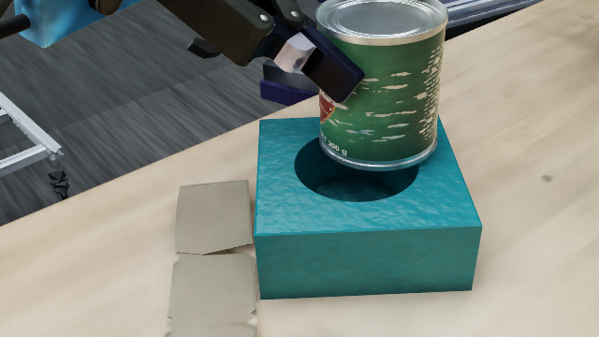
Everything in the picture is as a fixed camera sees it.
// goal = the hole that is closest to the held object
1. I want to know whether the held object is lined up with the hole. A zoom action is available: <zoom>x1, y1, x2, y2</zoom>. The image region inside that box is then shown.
<zoom>200, 0, 510, 310</zoom>
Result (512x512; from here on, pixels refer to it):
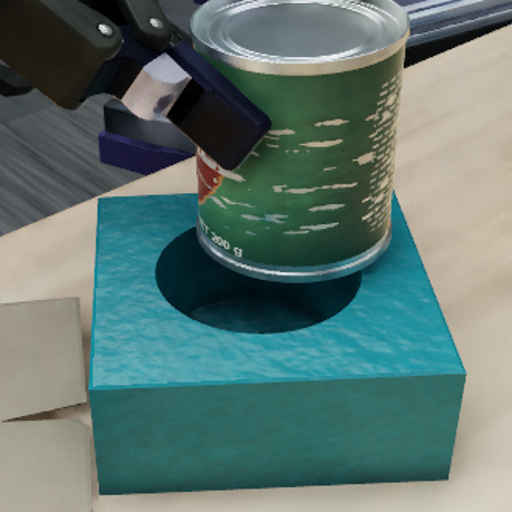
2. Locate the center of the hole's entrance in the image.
[257, 269]
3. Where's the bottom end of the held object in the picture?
[292, 228]
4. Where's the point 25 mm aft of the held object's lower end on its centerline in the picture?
[294, 164]
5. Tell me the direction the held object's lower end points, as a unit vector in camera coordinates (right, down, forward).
[0.05, 0.82, 0.57]
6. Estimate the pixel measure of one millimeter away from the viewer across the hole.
1.7
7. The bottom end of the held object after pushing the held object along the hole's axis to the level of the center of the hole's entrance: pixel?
[292, 233]
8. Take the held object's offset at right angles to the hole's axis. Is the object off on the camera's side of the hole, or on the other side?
the other side
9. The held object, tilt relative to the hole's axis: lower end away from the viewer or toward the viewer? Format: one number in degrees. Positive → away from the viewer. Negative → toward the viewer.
-1
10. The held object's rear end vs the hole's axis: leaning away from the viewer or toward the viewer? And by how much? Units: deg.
1° away
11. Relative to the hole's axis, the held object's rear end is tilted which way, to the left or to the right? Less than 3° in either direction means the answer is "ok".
ok
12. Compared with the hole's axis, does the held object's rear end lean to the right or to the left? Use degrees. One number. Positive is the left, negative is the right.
1
